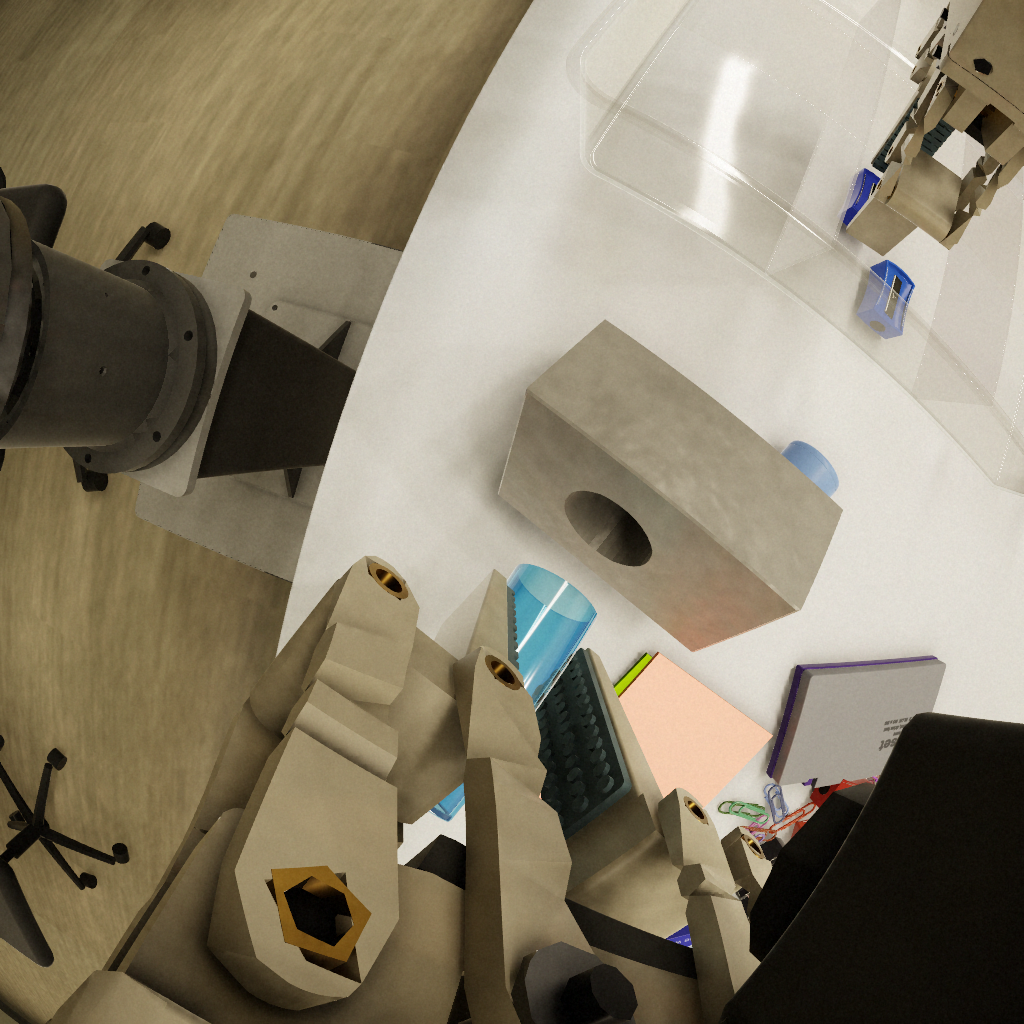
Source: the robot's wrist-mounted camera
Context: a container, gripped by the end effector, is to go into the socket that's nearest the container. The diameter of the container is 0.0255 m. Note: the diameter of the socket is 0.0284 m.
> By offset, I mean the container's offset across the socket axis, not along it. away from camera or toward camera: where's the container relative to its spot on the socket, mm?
away from camera, 4 mm
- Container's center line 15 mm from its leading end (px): [523, 640]
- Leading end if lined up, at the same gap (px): [558, 590]
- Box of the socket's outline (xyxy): [564, 490, 651, 566]
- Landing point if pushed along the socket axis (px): [603, 535]
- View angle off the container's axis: 70°
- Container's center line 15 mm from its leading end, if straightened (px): [519, 637]

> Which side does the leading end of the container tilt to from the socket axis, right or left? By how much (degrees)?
Left, 5°

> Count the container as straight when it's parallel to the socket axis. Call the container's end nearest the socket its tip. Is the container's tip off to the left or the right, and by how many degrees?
The left, 5°
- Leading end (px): [555, 595]
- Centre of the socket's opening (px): [606, 530]
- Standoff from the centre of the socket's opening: 23 mm
